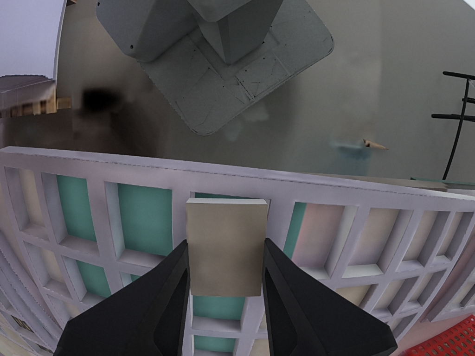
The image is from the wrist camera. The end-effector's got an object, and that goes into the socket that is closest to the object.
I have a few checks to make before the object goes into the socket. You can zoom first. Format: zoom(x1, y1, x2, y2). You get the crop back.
zoom(150, 120, 330, 300)
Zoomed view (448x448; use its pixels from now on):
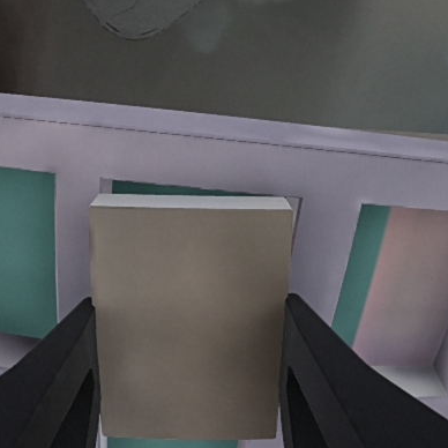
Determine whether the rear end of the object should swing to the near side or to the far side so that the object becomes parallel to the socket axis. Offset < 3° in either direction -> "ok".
Far side
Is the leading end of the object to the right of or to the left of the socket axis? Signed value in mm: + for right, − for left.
0.4
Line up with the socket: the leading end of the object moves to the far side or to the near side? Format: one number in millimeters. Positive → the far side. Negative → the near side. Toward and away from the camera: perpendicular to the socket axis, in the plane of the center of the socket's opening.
2.0
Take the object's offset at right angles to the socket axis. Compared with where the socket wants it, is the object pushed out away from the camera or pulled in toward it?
Pulled in
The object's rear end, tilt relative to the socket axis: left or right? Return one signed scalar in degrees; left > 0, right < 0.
0
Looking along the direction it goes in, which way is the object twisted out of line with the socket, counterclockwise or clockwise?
It's twisted 5° counterclockwise out of line.
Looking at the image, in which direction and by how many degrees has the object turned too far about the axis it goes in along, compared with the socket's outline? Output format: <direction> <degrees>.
counterclockwise 5
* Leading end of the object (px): (189, 315)
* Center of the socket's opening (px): (188, 302)
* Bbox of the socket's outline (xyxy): [97, 177, 301, 398]
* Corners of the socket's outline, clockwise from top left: (101, 177), (301, 197), (259, 398), (97, 383)
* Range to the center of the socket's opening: 12.7 cm
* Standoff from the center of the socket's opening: 7.4 mm
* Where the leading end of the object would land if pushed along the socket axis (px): (190, 295)
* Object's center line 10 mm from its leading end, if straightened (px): (188, 344)
